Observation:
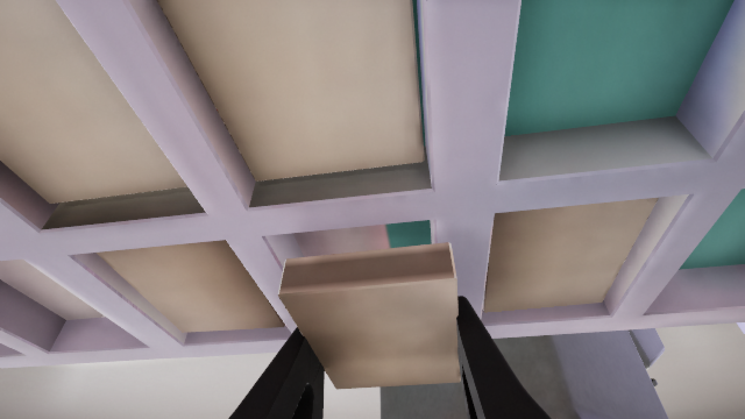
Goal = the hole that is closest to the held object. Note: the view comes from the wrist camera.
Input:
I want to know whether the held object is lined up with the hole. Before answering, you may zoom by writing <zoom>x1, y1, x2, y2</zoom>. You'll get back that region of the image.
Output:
<zoom>200, 79, 540, 419</zoom>
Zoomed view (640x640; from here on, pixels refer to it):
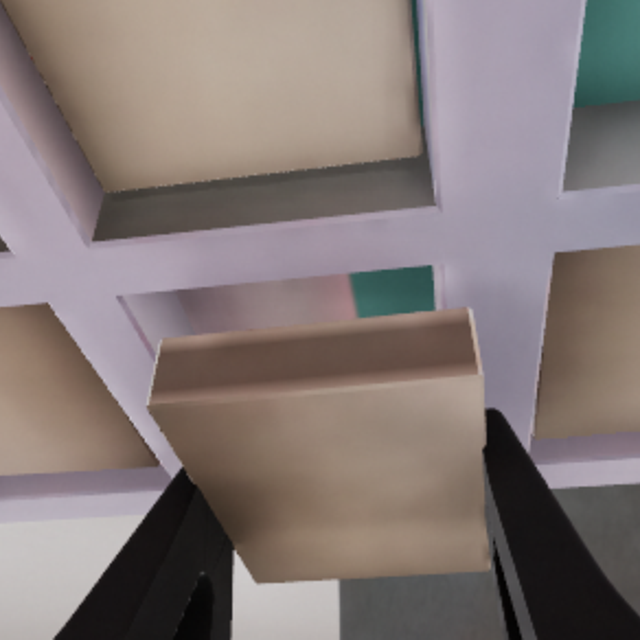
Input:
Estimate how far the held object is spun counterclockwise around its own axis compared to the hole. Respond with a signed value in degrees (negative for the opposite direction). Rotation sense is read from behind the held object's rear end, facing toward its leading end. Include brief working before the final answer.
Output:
Across its leading end, its midline runs from (217, 446) to (477, 425)
Matched to the hole, that would run from (216, 445) to (477, 426)
So it's rolled about 1° counterclockwise
Answer: 1
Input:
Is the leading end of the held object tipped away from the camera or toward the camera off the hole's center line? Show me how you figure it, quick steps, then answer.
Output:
If it were straight, the held object would be seen about 63° from end-on
It's seen about 60° from end-on
Its rear end leans 63 - 60 = 3° toward the camera, so its leading end points away from the camera
Answer: away
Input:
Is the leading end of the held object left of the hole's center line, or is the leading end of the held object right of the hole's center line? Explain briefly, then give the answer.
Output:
Leading end at (344, 436), hole at (313, 396)
Gap along the axis ≈ 7.4 mm
Pushed straight in, it lands at (343, 390)
Its miss has a component of 30.4 px right
Scale that way ≈ 6.67 px/mm
Offset = 30.4 / 6.67 = 4.6 mm
Answer: right
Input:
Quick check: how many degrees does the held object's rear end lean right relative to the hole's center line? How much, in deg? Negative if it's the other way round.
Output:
-1
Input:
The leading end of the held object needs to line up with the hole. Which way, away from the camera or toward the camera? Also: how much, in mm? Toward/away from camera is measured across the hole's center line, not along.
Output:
away, 1.8 mm
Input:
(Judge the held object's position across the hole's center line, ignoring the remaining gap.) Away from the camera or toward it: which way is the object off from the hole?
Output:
toward
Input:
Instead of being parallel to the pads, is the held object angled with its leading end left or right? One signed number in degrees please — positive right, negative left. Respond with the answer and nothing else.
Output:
0
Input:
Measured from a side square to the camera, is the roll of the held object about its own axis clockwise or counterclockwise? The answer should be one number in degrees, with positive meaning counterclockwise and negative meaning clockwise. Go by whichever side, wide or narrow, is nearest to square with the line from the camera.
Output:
8
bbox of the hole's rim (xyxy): [118, 264, 451, 483]
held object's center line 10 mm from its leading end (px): (345, 503)
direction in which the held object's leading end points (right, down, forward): [0.01, -0.71, 0.71]
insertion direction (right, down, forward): [-0.01, -0.75, 0.66]
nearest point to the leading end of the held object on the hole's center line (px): (312, 442)
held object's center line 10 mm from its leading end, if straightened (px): (346, 505)
